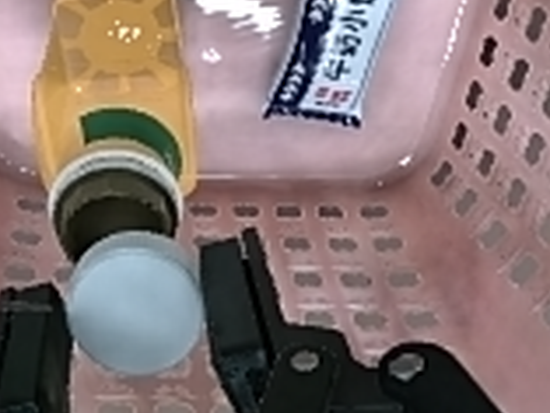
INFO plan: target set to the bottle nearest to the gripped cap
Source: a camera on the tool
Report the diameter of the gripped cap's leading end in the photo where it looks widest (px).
137 px

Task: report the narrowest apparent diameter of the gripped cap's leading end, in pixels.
125 px

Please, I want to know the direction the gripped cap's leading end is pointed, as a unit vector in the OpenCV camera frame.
[0.07, -0.25, 0.97]

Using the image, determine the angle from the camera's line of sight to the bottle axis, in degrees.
38°

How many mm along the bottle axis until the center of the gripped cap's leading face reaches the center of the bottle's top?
14.1 mm

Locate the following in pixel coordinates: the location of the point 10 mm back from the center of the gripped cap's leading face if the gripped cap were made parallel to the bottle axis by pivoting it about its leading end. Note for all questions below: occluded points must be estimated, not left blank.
[138, 320]

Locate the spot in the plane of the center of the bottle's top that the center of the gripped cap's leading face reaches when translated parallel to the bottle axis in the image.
[137, 263]

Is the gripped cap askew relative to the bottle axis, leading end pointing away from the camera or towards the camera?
away

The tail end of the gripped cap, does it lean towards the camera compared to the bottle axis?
yes

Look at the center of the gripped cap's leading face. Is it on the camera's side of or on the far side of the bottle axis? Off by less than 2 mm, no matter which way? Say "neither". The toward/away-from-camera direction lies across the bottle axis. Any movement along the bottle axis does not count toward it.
far side

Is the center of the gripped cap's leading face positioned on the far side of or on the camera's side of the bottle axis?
far side
